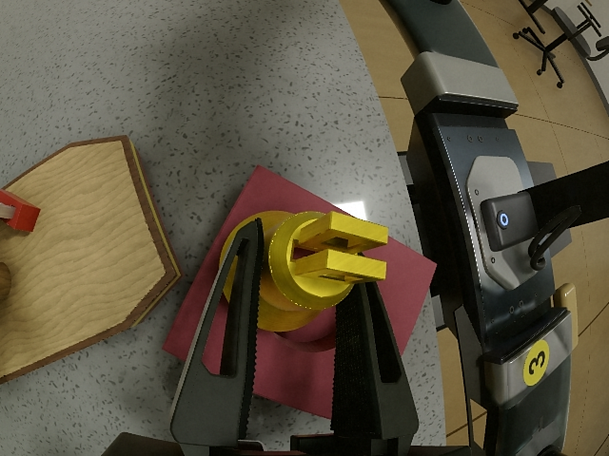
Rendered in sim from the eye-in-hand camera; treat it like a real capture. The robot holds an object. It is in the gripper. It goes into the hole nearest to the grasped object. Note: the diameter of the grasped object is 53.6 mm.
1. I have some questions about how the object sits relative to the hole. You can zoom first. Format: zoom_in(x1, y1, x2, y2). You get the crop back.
zoom_in(130, 136, 450, 456)
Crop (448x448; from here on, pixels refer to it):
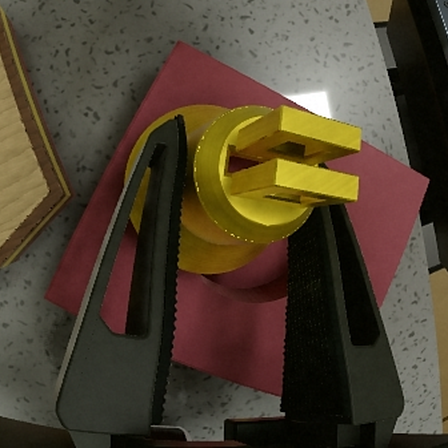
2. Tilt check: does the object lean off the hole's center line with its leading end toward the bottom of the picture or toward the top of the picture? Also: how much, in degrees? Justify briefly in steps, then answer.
Leading end at [210, 187]
50 mm back along its center line: [292, 163]
If it were straight, that would be at [247, 180]
The difference has a component of 17.5 px toward the top of the picture
At about 5.08 px/mm, that's 17.5 / 5.08 = 3.4 mm
Its tail end leans asin(3.4 / 50) = 4° that way, so its leading end points toward the bottom of the picture
Final answer: down, 4 degrees
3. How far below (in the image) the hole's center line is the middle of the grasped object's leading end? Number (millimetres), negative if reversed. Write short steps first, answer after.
Leading end at [210, 187], hole at [260, 226]
Gap along the axis ≈ 9.5 mm
Pushed straight in, it lands at [206, 188]
Its miss has a component of 37.4 px toward the top of the picture
Scale that way ≈ 2.95 px/mm
Offset = 37.4 / 2.95 = 12.7 mm
Final answer: -12.7
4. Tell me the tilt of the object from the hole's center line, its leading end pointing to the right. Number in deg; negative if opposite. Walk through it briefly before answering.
Leading end at [210, 187]
50 mm back along its center line: [292, 163]
If it were straight, that would be at [247, 180]
The difference has a component of 47.1 px to the right
At about 4.91 px/mm, that's 47.1 / 4.91 = 9.6 mm
Its tail end leans asin(9.6 / 50) = 11° that way, so its leading end points to the left
Final answer: -11
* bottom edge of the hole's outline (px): [260, 303]
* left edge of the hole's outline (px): [180, 226]
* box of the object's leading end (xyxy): [124, 104, 285, 273]
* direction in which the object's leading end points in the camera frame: [-0.40, 0.23, 0.89]
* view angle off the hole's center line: 15 degrees
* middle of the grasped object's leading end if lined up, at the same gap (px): [268, 227]
